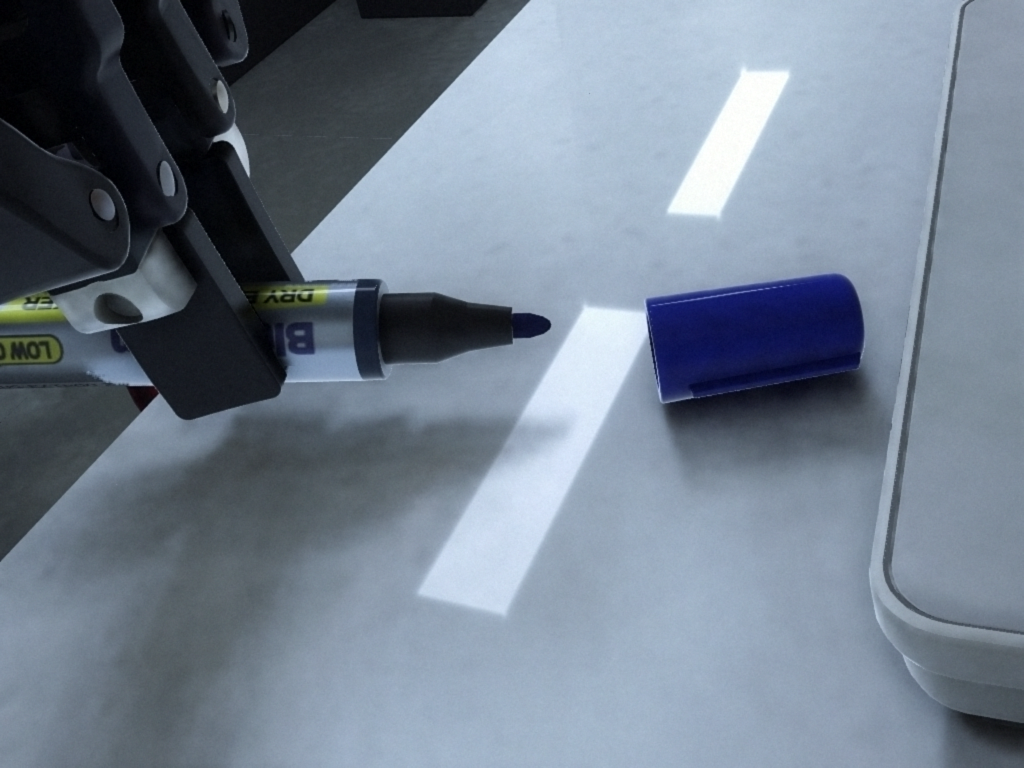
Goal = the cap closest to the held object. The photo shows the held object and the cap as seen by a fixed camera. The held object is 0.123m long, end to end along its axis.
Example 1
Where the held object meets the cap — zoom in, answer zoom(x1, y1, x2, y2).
zoom(410, 120, 730, 440)
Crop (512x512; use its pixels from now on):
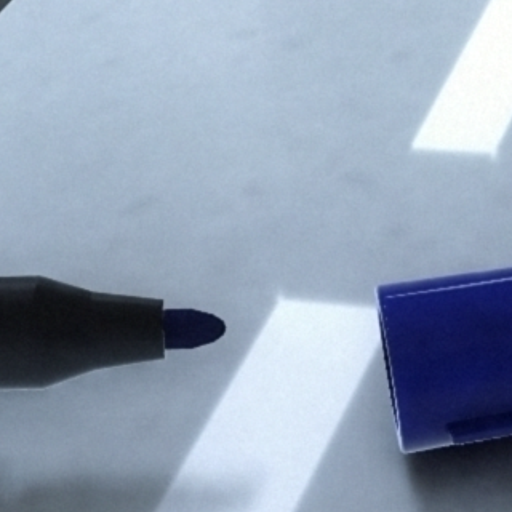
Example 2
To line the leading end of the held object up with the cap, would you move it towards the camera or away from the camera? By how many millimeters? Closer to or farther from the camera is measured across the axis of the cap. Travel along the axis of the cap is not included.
Hard to tell from this view: probably between 11.0 mm towards and 7.0 mm away. A closer look or another angle would help.
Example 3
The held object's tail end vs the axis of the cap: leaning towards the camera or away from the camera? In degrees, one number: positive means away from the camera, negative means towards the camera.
-1
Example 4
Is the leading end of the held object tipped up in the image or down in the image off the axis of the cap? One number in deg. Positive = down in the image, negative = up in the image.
8
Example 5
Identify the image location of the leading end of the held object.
(226, 327)
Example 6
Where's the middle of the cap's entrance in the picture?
(388, 369)
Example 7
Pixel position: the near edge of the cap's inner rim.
(390, 370)
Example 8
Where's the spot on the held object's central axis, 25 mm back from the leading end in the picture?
(7, 333)
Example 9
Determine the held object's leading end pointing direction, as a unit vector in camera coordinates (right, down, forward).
[1.00, -0.02, -0.07]
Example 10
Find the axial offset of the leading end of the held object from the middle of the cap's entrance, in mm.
16.9 mm
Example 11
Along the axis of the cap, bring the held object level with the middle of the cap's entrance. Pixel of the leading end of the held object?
(375, 303)
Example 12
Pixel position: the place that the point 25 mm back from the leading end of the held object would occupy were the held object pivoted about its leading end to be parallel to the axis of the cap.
(10, 363)
